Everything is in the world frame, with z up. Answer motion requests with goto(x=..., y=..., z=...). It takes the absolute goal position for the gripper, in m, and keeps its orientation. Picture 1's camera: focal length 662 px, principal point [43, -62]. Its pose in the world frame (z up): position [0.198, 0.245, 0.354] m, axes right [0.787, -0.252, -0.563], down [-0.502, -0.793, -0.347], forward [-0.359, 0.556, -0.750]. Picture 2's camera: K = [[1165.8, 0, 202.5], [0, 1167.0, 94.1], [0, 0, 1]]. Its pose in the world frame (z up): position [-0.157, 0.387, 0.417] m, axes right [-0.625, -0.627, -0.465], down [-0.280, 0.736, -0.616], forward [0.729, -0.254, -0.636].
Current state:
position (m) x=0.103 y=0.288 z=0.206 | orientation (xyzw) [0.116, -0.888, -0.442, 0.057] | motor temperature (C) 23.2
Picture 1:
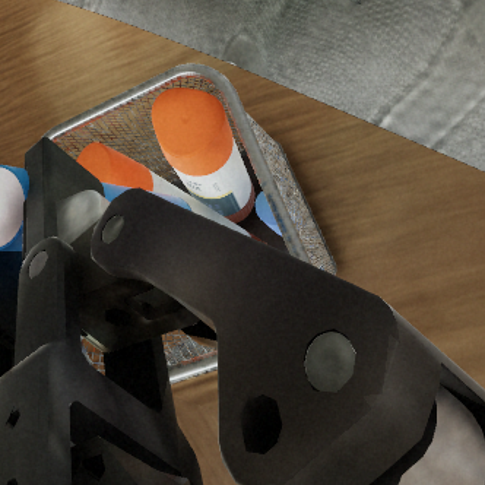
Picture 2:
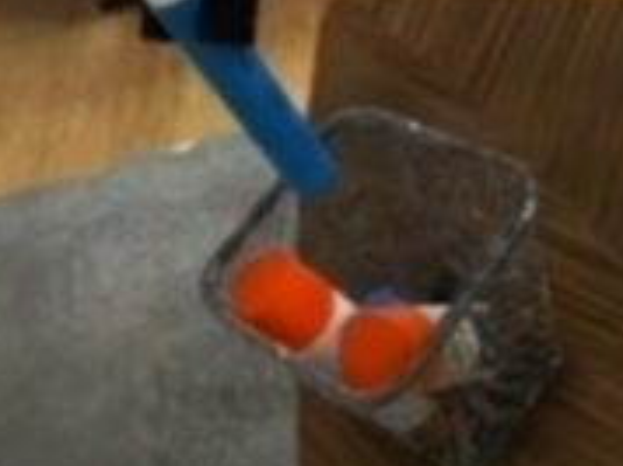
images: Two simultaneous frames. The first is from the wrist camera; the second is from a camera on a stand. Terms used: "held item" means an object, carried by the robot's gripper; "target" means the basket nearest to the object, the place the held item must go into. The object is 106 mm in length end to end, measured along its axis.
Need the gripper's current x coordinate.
0.103 m
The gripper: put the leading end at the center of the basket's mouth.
goto(x=0.087, y=0.294, z=0.186)
